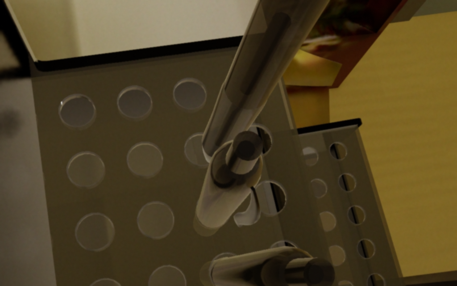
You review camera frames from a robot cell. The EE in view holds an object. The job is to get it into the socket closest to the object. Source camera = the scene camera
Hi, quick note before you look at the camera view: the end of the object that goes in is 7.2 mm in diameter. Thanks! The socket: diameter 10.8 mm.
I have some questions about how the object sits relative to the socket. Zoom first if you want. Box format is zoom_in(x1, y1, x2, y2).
zoom_in(160, 110, 260, 210)
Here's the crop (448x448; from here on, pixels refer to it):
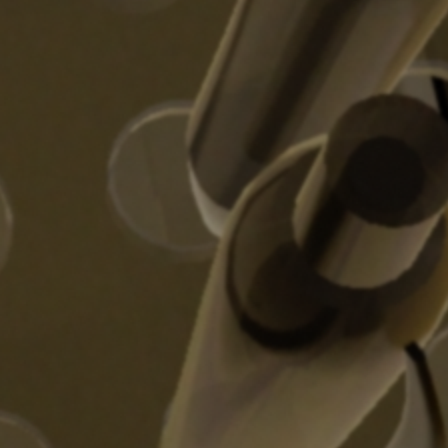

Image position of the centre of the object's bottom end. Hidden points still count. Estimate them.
[226, 218]

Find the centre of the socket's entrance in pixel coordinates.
[186, 175]

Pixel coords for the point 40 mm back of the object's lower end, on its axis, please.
[332, 12]

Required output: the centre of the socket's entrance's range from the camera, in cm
17.5 cm

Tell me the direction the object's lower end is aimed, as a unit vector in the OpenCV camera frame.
[-0.18, 0.32, 0.93]

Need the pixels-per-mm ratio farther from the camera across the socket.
12.7

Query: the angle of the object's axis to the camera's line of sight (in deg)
19°

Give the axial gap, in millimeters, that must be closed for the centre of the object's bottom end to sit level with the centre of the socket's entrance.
4 mm

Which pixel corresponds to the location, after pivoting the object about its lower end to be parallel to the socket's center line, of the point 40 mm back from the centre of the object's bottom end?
[288, 25]

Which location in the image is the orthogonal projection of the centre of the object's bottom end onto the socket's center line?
[191, 158]

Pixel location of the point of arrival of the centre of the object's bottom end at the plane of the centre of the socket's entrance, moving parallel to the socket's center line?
[221, 233]

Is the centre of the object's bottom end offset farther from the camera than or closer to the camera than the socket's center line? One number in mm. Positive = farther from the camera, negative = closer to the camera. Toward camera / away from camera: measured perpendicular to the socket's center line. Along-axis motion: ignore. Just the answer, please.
-4

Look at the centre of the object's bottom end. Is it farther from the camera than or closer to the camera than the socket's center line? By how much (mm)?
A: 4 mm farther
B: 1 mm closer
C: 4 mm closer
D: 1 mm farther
C

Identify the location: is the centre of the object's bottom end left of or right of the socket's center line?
right

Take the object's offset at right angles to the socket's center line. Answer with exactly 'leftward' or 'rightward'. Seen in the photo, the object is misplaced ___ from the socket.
rightward

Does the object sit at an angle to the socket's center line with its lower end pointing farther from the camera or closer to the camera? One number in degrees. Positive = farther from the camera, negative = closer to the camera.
-2
